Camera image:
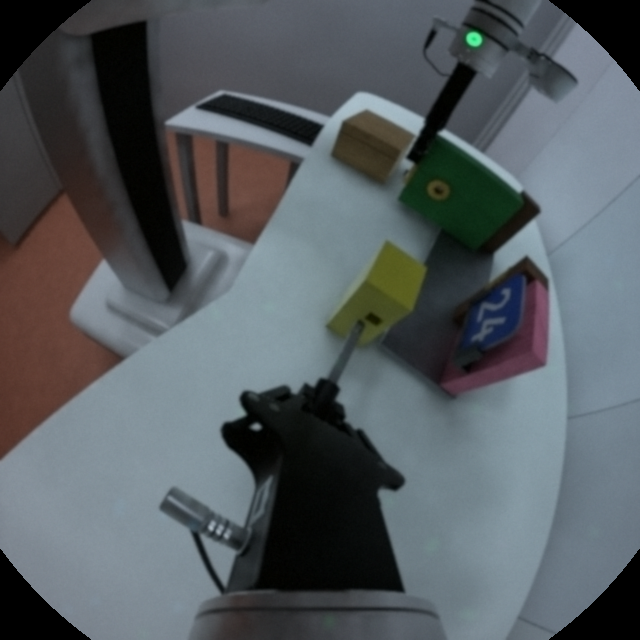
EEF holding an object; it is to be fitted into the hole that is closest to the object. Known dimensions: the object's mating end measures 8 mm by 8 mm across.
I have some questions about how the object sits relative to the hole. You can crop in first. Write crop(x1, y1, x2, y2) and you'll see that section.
crop(310, 270, 410, 370)
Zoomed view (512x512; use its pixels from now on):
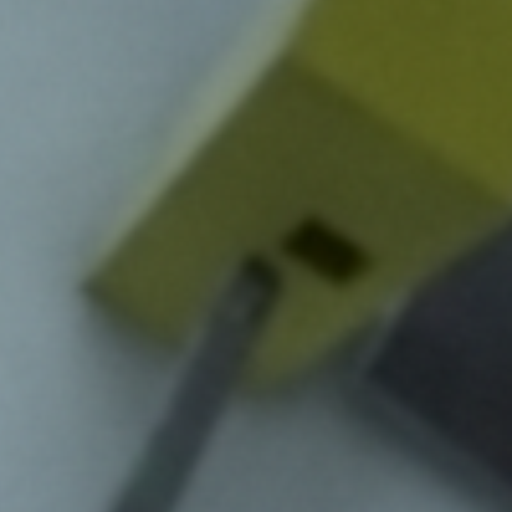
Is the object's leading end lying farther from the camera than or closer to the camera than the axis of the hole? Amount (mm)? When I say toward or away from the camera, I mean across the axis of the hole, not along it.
closer, 0.4 mm
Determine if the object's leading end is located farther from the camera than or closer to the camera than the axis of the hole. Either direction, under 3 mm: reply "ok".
ok
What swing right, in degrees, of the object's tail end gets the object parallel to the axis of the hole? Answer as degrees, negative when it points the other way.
0
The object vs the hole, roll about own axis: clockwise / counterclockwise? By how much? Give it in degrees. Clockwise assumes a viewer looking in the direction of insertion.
Hard to tell from this view: probably between 37° clockwise and 7° counterclockwise. A closer look or another angle would help.
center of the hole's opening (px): (327, 253)
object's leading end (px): (261, 264)
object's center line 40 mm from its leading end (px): (153, 479)
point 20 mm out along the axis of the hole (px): (279, 355)
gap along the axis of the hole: 7.3 mm
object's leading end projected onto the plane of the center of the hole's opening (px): (279, 228)
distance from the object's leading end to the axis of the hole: 8.6 mm
